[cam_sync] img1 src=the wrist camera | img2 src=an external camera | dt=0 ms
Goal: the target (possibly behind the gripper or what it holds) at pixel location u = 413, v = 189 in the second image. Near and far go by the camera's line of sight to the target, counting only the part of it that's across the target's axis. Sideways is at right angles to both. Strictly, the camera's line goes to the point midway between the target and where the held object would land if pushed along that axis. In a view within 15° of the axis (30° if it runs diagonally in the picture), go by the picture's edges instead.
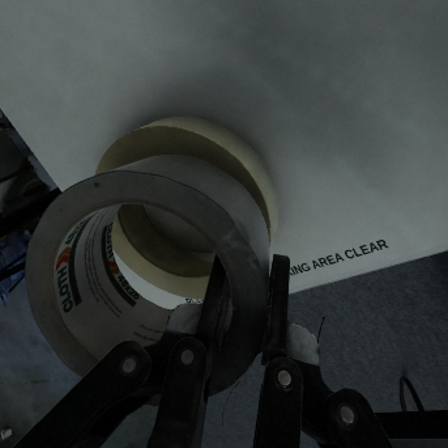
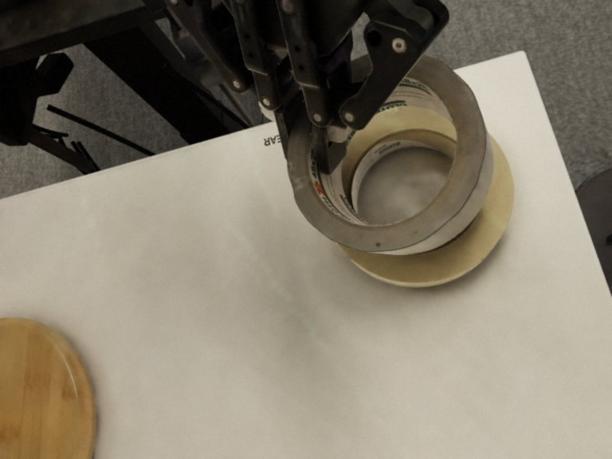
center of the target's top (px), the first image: (174, 222)
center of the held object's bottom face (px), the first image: (176, 246)
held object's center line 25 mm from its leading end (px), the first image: (160, 267)
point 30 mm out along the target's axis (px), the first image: (148, 251)
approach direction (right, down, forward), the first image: [0.31, -0.36, 0.88]
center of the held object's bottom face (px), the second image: (401, 169)
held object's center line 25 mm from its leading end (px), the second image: (389, 160)
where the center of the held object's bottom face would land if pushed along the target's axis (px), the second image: (402, 178)
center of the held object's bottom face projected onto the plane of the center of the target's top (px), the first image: (188, 231)

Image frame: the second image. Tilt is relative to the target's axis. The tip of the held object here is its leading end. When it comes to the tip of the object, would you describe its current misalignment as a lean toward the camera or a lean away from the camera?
Away

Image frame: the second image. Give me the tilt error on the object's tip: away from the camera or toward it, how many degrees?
Away from the camera, 7.5°

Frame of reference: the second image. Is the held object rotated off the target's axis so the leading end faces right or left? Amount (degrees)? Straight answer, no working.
12.6° right

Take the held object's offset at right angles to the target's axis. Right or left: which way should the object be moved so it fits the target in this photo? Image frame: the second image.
right

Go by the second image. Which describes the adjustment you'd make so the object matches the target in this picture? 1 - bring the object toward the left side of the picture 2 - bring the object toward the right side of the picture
2

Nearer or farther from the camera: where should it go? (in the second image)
nearer

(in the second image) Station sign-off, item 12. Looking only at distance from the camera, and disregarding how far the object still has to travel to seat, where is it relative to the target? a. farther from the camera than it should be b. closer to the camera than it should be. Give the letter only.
a
